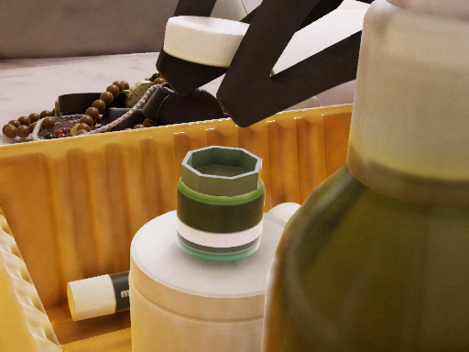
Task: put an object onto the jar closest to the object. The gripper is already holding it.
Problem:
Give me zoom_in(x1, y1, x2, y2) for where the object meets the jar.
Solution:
zoom_in(100, 0, 320, 220)
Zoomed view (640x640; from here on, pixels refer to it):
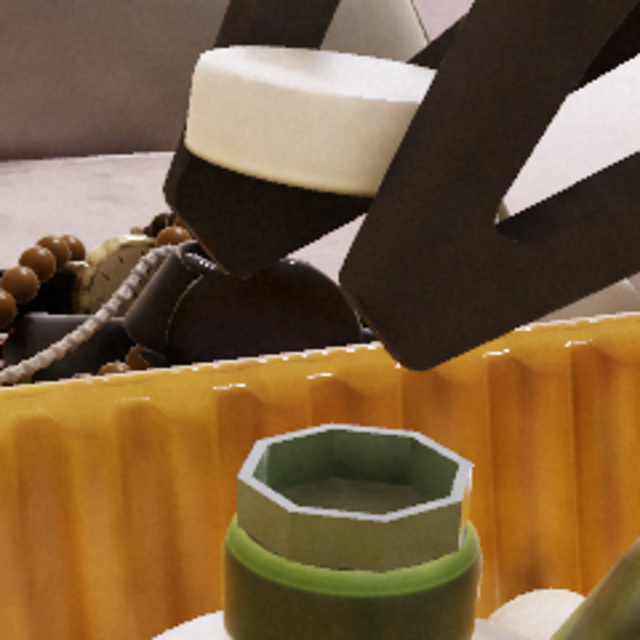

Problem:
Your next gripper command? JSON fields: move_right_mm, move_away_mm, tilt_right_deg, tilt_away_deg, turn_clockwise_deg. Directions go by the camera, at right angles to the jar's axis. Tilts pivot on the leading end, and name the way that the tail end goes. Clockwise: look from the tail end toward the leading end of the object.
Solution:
{"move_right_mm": 3.0, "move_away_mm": -0.2, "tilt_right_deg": -5, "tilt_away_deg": -4, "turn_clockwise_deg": 0}

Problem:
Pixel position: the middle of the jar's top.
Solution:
(357, 468)

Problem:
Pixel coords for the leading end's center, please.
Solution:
(338, 165)

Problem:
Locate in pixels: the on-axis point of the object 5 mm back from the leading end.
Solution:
(344, 117)

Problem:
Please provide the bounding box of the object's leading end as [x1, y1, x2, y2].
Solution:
[185, 131, 491, 204]

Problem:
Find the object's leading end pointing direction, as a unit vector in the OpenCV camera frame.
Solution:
[-0.13, 0.93, 0.36]

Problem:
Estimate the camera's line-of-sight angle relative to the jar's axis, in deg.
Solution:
66

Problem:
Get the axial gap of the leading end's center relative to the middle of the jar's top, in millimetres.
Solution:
34.2

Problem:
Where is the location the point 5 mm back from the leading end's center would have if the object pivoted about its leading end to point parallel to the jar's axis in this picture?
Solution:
(340, 118)

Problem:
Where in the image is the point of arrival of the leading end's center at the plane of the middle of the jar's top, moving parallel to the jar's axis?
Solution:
(330, 467)
